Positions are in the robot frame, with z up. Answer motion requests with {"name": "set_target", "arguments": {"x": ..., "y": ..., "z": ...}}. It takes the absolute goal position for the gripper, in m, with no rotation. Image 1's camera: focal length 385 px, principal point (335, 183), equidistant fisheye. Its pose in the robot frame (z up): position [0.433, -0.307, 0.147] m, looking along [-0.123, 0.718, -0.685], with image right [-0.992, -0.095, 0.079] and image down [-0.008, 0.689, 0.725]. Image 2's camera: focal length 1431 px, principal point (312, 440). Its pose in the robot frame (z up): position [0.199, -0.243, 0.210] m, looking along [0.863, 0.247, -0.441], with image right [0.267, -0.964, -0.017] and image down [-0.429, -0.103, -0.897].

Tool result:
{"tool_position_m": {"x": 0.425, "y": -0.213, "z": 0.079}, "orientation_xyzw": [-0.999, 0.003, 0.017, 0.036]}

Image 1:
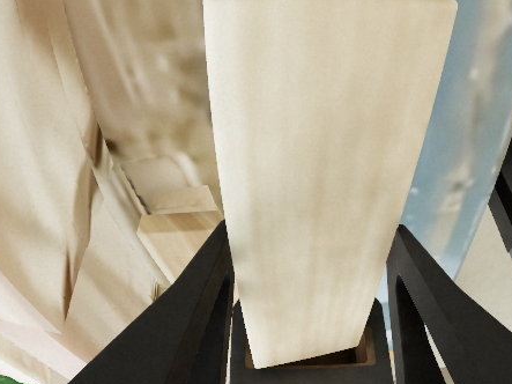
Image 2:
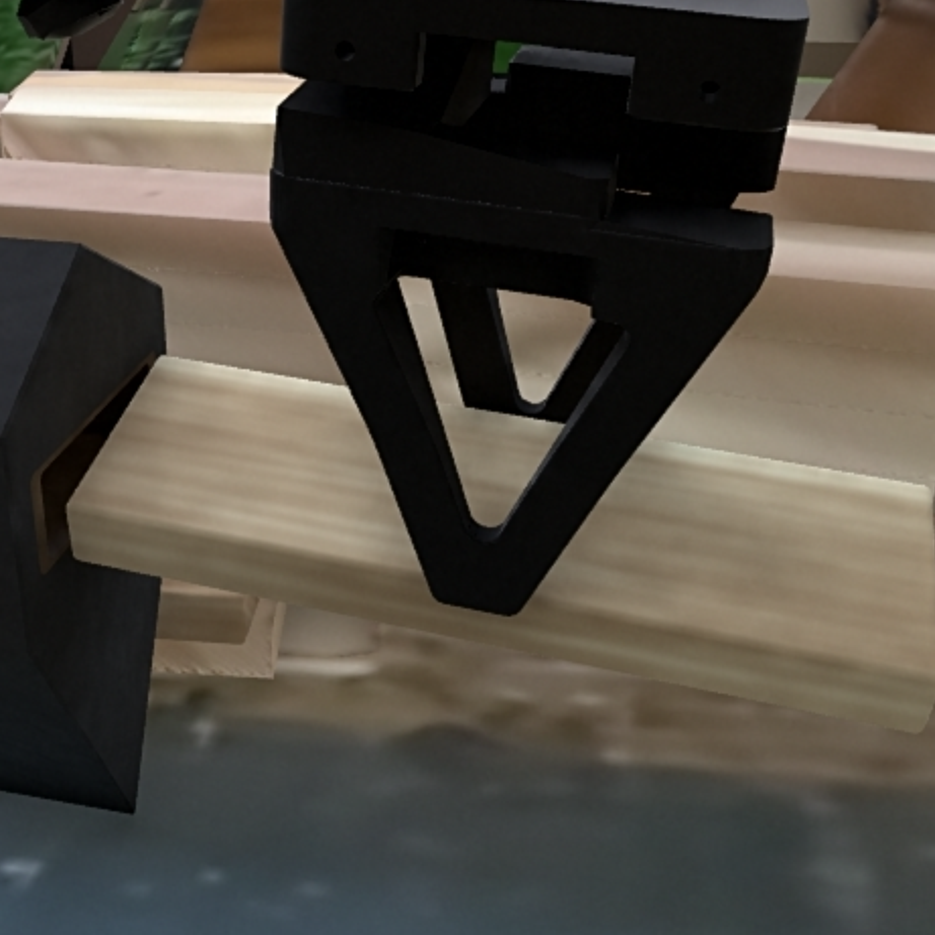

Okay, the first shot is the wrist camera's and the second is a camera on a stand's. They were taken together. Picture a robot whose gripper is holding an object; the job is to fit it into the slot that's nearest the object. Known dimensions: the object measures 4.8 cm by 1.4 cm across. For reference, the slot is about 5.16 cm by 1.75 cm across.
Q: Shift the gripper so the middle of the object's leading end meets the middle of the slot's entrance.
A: {"name": "set_target", "arguments": {"x": 0.422, "y": -0.211, "z": 0.079}}
